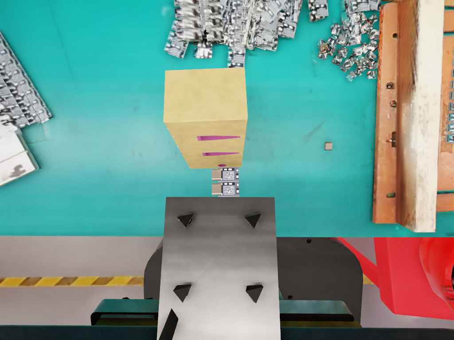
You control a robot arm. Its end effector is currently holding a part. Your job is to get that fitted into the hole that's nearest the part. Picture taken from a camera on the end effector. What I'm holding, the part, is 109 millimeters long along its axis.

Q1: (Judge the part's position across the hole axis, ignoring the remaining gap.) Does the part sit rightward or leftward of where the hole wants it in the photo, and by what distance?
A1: Rightward, 3 mm
